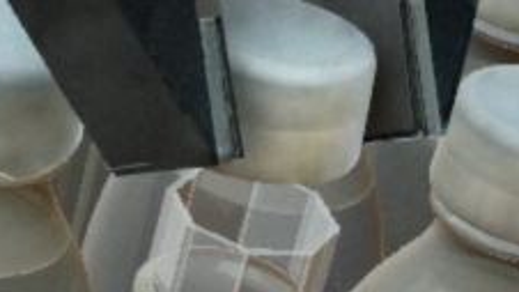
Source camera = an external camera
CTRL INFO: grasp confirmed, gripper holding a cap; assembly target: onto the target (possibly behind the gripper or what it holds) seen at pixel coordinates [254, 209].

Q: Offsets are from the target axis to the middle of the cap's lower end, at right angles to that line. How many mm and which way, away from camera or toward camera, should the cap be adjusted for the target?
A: 5.4 mm toward the camera.
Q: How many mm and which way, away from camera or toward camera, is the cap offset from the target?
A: 5.4 mm away from the camera.
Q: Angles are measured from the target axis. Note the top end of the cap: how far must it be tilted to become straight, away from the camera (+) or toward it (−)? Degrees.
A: -5°
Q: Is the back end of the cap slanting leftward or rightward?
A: It slants leftward.
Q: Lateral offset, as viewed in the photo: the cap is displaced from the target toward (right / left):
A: Left
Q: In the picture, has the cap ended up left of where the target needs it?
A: Yes
